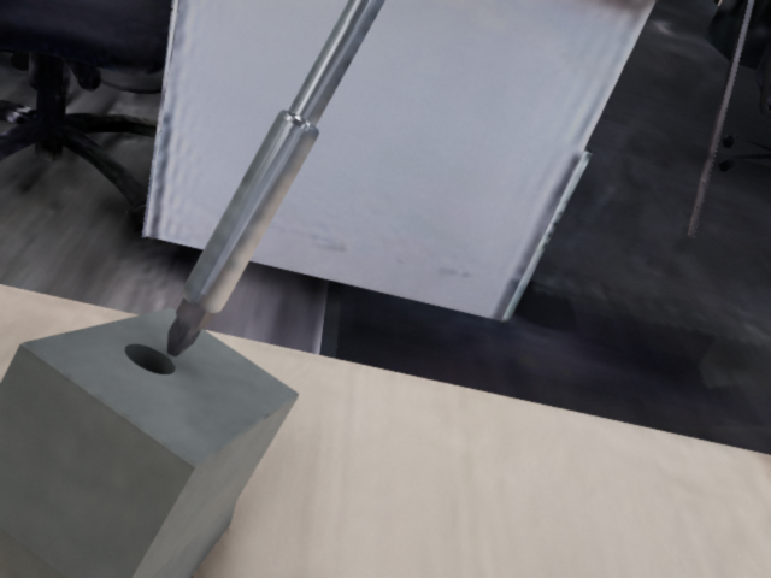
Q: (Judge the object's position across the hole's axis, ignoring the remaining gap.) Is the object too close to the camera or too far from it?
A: Too far

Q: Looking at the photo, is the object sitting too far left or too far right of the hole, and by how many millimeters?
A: Too far right, 4 mm

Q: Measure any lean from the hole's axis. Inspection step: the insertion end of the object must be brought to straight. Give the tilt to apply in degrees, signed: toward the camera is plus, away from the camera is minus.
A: -5°

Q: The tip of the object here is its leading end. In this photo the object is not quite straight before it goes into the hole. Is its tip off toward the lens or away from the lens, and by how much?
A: Toward the lens, 5°

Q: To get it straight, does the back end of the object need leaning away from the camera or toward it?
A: Toward the camera
